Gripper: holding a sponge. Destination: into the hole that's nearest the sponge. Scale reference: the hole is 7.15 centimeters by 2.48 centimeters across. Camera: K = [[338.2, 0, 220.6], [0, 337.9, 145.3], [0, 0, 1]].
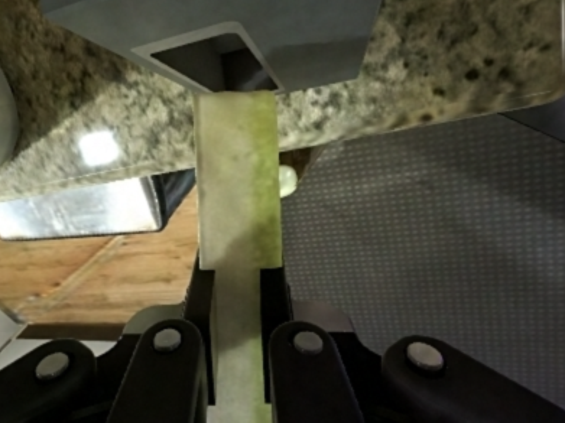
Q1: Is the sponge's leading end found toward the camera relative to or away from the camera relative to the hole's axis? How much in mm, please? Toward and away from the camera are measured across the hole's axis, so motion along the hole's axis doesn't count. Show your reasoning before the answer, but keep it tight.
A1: Leading end at [233, 103], hole at [230, 76]
Gap along the axis ≈ 9.6 mm
Pushed straight in, it lands at [229, 77]
Its miss has a component of 1.3 px away from the camera
Scale that way ≈ 0.8 px/mm
Offset = 1.3 / 0.8 = 1.6 mm
=> Away, 1.6 mm
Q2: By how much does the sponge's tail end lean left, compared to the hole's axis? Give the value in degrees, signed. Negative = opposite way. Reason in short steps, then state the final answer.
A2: Leading end at [233, 103]
50 mm back along its center line: [240, 242]
If it were straight, that would be at [254, 244]
The difference has a component of 13.6 px left
At about 2.83 px/mm, that's 13.6 / 2.83 = 4.8 mm
Its tail end leans asin(4.8 / 50) = 6° that way, so its leading end points right
=> 6
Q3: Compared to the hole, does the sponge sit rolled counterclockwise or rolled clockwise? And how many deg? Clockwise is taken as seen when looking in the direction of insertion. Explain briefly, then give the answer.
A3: Across its leading end, its midline runs from [203, 105] to [264, 101]
Matched to the hole, that would run from [205, 105] to [263, 100]
So it's rolled about 16° clockwise
=> Clockwise, 16°
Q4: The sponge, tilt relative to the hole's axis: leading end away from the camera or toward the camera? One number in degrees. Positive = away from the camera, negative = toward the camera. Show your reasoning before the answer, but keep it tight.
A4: If it were straight, the sponge would be seen about 78° from end-on
It's seen about 83° from end-on
Its tail end leans 83 - 78 = 5° away from the camera, so its leading end points toward the camera
=> -5
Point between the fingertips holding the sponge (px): [241, 270]
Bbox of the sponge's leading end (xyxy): [191, 86, 275, 113]
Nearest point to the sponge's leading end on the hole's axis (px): [234, 102]
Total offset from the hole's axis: 1.7 mm
